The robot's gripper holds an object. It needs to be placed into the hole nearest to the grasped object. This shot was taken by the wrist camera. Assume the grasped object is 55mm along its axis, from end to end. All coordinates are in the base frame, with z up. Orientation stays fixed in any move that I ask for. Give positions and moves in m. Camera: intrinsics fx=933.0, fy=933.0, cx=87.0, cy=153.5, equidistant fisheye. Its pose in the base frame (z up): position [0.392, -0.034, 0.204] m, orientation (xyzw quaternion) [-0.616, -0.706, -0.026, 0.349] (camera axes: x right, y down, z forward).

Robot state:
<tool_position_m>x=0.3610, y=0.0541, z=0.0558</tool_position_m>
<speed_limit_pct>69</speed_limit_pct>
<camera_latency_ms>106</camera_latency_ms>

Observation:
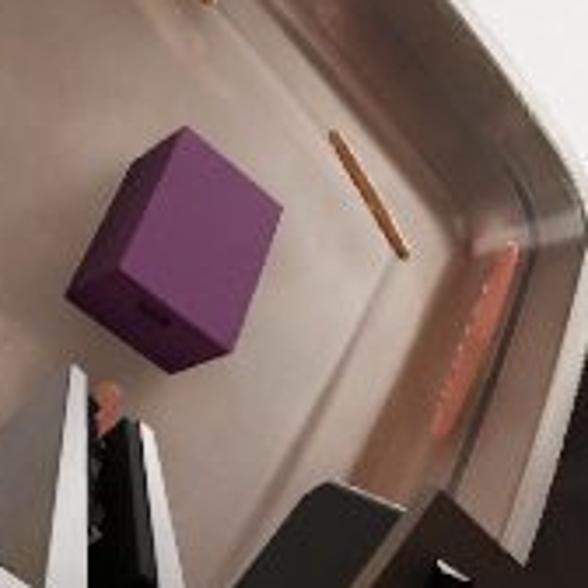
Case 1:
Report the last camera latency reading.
106 ms

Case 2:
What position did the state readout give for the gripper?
x=0.3610, y=0.0541, z=0.0558

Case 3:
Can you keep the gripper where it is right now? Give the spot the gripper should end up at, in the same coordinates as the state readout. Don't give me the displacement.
x=0.3610, y=0.0541, z=0.0558
